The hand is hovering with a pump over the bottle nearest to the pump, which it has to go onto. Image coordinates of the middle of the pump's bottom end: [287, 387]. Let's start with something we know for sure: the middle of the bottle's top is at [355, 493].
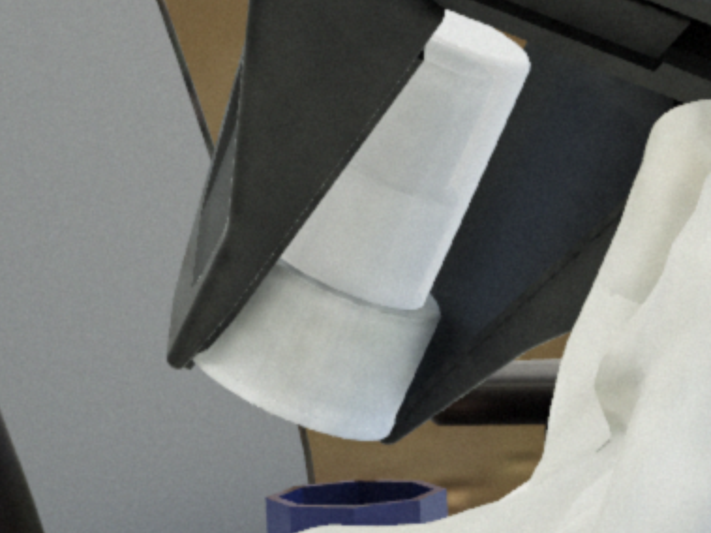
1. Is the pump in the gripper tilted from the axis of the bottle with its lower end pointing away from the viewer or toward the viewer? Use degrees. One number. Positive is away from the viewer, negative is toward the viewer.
10
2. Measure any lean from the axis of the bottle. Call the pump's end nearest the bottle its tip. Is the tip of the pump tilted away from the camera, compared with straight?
Yes
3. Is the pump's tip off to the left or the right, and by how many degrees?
The left, 26°
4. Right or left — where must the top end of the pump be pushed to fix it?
It must be pushed to the left.
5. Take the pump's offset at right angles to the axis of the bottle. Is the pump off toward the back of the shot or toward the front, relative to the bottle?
Toward the back
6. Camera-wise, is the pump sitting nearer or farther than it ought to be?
farther
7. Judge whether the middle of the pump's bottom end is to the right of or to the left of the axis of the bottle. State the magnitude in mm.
8 mm left
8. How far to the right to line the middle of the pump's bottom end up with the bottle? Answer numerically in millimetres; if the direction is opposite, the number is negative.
8
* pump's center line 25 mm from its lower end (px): [368, 208]
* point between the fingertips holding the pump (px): [275, 365]
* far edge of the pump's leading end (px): [293, 357]
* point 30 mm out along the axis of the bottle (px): [343, 250]
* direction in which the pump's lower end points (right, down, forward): [-0.41, 0.89, 0.22]
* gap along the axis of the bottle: 13 mm
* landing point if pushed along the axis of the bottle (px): [292, 488]
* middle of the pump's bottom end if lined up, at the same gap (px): [350, 390]
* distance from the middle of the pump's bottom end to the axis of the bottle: 10 mm
